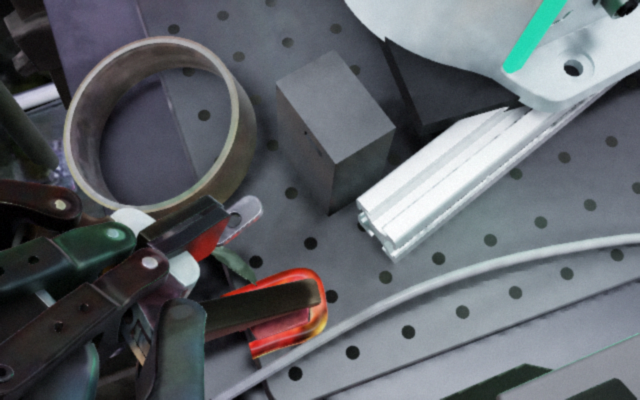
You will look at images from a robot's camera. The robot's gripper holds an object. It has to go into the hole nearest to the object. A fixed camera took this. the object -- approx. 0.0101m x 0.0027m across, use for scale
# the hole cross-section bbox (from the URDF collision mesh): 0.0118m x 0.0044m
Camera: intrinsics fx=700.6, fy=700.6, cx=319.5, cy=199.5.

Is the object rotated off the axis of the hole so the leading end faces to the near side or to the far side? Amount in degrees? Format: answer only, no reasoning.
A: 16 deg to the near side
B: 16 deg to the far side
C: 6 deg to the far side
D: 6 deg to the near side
D

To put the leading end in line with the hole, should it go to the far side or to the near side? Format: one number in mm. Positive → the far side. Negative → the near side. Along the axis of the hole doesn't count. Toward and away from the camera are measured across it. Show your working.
Leading end at [259, 200], hole at [313, 143]
Gap along the axis ≈ 30.3 mm
Pushed straight in, it lands at [327, 159]
Its miss has a component of 3.9 px to the near side
Scale that way ≈ 0.69 px/mm
Offset = 3.9 / 0.69 = 5.7 mm
Answer: +5.7

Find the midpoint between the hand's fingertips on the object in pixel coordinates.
[212, 222]

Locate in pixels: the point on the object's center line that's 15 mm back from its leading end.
[227, 225]

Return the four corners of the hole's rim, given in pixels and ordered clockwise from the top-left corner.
[304, 129], [321, 153], [321, 157], [304, 134]

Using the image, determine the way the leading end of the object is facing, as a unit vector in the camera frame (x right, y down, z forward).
[0.78, -0.61, 0.11]

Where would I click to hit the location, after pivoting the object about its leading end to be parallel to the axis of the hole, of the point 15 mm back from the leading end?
[224, 221]
